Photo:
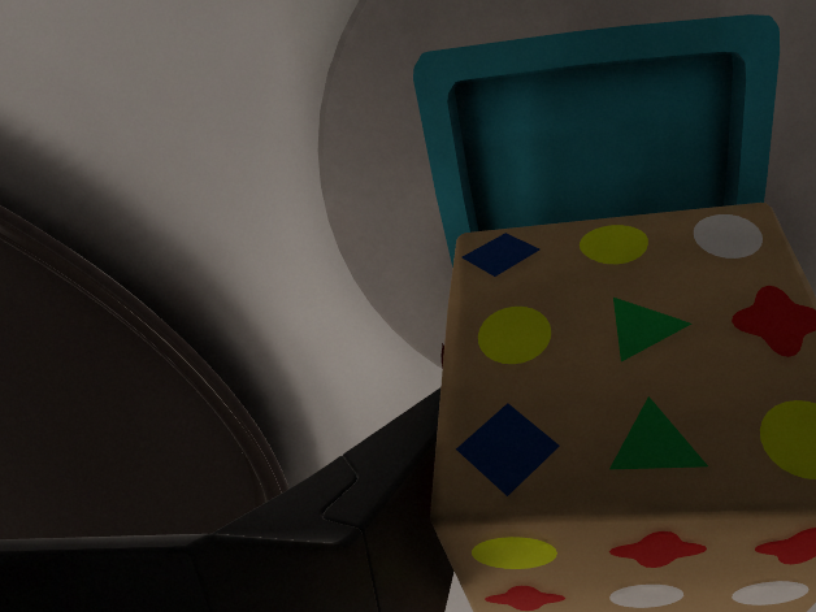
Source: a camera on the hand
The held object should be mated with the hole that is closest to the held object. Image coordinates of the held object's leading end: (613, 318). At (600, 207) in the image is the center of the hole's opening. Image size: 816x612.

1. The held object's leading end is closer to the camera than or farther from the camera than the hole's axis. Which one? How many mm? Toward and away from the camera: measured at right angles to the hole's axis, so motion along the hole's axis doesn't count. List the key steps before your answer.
Leading end at (613, 318), hole at (600, 207)
Gap along the axis ≈ 16.7 mm
Pushed straight in, it lands at (607, 278)
Its miss has a component of 70.5 px farther from the camera
Scale that way ≈ 3.93 px/mm
Offset = 70.5 / 3.93 = 17.9 mm
Answer: farther, 17.9 mm

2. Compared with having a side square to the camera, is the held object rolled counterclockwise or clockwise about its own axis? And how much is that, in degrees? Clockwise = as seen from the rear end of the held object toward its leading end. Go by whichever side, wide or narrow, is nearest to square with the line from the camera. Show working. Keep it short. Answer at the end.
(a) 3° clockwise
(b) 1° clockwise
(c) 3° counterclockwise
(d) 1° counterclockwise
Across its leading end, its midline runs from (485, 329) to (747, 306)
Square to the camera, that would run from (486, 333) to (748, 301)
So it's rolled about 3° clockwise
Answer: a

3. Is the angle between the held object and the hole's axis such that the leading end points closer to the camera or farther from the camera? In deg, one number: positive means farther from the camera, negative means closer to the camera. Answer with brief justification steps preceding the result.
If it were straight, the held object would be seen about 35° from end-on
It's seen about 48° from end-on
Its rear end leans 48 - 35 = 13° farther from the camera, so its leading end points closer to the camera
Answer: -13
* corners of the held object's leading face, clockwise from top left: (456, 229), (770, 197), (731, 384), (506, 401)
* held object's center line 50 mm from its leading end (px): (642, 553)
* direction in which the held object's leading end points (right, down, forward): [-0.01, -0.75, 0.66]
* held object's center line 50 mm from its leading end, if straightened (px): (643, 513)
